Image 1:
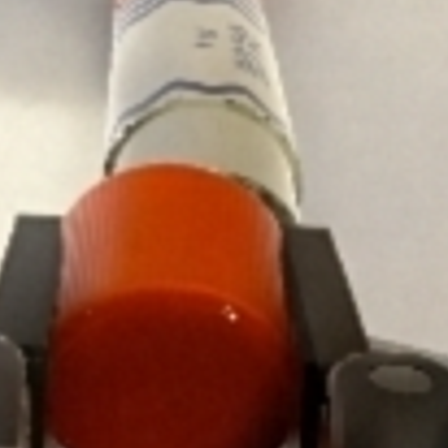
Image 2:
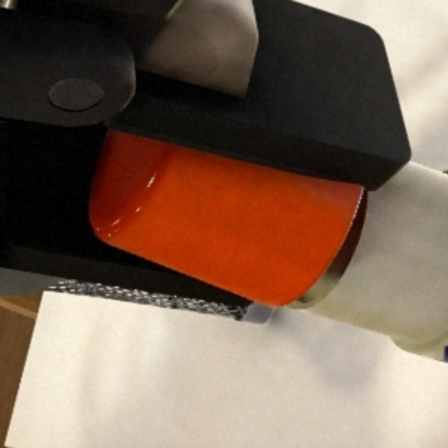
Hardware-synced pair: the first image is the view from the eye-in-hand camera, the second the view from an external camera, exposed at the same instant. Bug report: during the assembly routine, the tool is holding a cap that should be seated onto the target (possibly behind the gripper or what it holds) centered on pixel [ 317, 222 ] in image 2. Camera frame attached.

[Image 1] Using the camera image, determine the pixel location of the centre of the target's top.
(207, 258)

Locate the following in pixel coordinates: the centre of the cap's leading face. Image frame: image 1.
(168, 262)

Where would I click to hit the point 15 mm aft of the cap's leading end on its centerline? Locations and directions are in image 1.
(167, 342)

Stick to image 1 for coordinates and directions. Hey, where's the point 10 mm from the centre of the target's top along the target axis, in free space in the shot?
(210, 301)

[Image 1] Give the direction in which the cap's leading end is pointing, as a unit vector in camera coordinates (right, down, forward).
[0.10, -0.39, 0.92]

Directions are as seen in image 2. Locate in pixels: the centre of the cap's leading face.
(307, 206)

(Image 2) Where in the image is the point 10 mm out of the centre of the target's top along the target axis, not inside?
(252, 201)

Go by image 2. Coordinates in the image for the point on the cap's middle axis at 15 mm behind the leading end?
(205, 163)

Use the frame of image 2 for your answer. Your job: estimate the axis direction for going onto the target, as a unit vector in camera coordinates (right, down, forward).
[0.84, 0.30, 0.45]

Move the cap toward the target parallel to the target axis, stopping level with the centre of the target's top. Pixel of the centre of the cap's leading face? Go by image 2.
(337, 216)

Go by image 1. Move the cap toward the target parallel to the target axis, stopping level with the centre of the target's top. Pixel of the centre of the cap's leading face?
(168, 242)

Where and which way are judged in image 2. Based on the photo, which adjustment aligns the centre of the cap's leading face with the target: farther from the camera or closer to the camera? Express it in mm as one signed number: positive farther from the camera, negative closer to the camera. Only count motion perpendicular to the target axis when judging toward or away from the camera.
4.7

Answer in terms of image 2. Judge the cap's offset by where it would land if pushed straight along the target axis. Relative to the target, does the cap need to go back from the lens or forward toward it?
Back from the lens, 4.7 mm.

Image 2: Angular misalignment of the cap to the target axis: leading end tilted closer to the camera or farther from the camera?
closer

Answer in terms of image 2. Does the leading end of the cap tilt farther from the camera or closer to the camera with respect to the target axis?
closer

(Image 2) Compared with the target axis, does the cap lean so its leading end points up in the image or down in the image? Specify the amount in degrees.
4 degrees down
